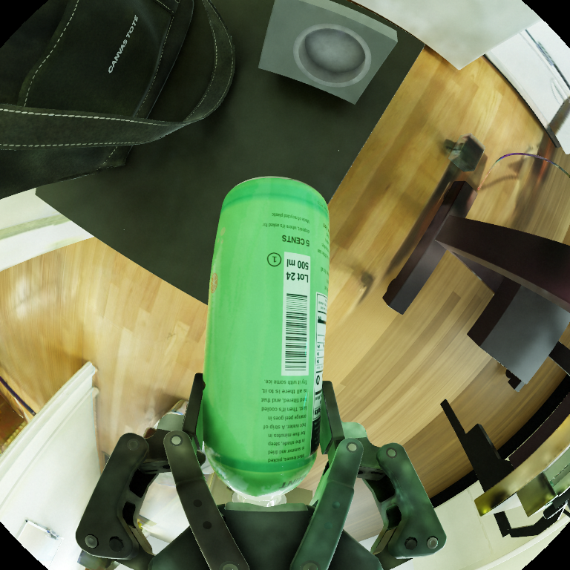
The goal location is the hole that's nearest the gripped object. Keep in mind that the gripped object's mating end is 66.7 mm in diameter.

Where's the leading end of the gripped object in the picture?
(276, 202)

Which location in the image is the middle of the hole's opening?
(331, 56)

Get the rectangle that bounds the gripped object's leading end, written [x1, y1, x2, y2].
[229, 174, 323, 223]

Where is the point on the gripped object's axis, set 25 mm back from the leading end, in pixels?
(273, 237)

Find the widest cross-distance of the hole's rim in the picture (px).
68

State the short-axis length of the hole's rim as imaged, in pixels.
53

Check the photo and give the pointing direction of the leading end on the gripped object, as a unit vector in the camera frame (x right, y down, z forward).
[0.05, -0.97, 0.22]

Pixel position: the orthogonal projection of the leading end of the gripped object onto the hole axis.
(276, 189)

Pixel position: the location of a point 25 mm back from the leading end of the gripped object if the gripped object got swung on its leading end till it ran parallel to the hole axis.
(264, 236)

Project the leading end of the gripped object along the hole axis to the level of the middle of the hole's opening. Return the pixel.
(329, 67)

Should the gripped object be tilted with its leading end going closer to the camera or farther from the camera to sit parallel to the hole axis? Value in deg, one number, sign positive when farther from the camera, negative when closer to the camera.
-2.9

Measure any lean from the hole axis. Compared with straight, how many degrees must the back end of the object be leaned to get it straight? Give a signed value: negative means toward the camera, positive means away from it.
+2.9°

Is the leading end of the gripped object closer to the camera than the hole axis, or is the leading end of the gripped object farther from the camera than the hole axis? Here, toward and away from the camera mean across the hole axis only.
farther

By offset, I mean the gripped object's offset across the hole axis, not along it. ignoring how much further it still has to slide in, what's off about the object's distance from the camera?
it's too far

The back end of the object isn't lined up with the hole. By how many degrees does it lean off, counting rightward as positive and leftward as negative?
+12.7°

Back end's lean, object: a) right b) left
a
